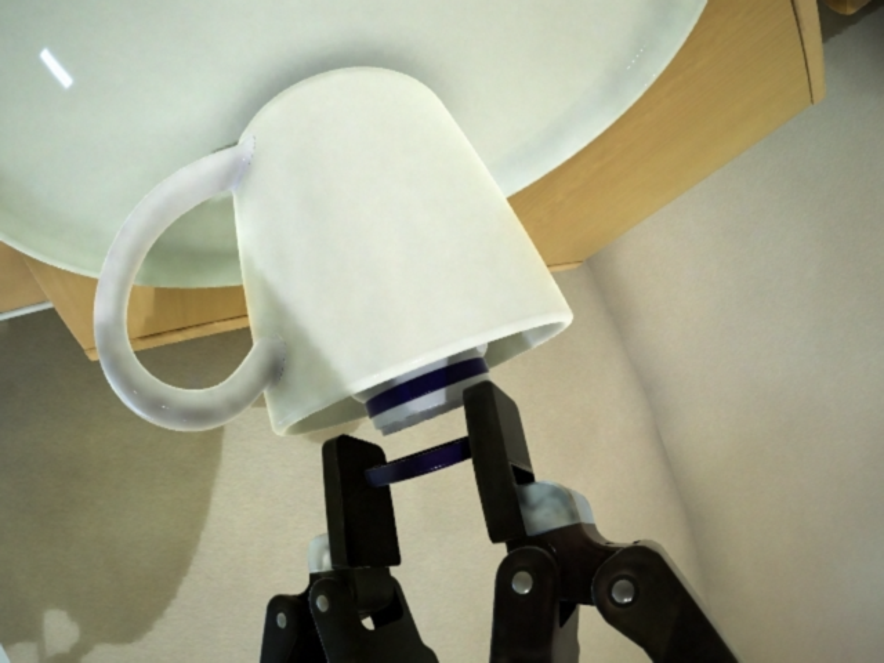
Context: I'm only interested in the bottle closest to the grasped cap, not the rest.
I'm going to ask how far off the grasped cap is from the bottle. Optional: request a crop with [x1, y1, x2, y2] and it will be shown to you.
[280, 250, 570, 540]
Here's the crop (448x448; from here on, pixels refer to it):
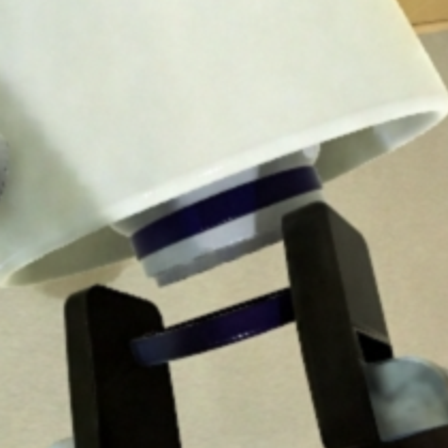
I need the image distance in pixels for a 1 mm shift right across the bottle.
5.2
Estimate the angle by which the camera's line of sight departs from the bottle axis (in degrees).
90°
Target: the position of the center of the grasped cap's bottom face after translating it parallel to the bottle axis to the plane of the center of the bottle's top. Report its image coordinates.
[218, 266]
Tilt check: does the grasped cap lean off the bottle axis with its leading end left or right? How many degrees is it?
right, 3°
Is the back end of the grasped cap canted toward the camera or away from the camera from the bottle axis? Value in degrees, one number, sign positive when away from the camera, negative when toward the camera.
-2
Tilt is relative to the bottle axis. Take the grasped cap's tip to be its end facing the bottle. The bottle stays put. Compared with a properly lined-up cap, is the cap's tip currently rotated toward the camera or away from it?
The tip is rotated 2° away from the camera.
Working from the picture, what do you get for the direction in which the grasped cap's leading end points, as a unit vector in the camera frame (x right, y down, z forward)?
[-0.32, -0.92, 0.23]
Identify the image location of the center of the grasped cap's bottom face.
[234, 306]
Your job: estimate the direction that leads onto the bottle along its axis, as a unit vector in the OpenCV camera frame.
[-0.37, -0.91, 0.19]
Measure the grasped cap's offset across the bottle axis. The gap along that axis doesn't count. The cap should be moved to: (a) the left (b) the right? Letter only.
b
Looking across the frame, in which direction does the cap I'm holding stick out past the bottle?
To the left.
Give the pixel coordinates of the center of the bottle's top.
[243, 256]
